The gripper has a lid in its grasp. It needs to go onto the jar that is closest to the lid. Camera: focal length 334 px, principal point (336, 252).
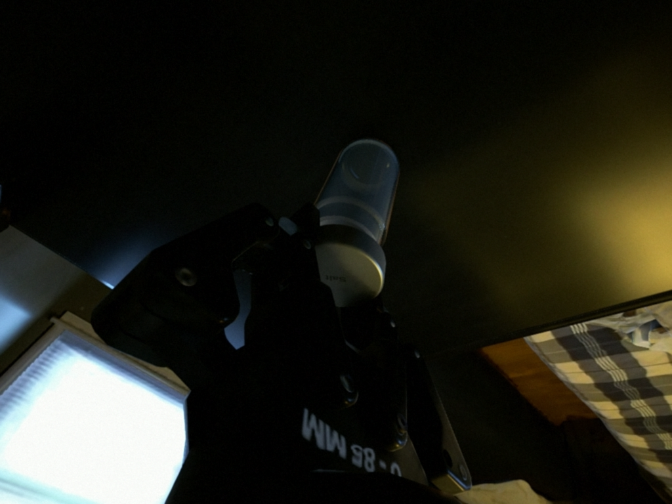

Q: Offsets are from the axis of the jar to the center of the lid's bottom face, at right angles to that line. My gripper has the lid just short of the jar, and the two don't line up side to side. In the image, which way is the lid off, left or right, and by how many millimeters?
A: Right, 2.1 mm
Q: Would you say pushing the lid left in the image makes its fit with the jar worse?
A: No
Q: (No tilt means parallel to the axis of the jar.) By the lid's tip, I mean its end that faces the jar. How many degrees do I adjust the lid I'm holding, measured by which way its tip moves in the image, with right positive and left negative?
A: 3°
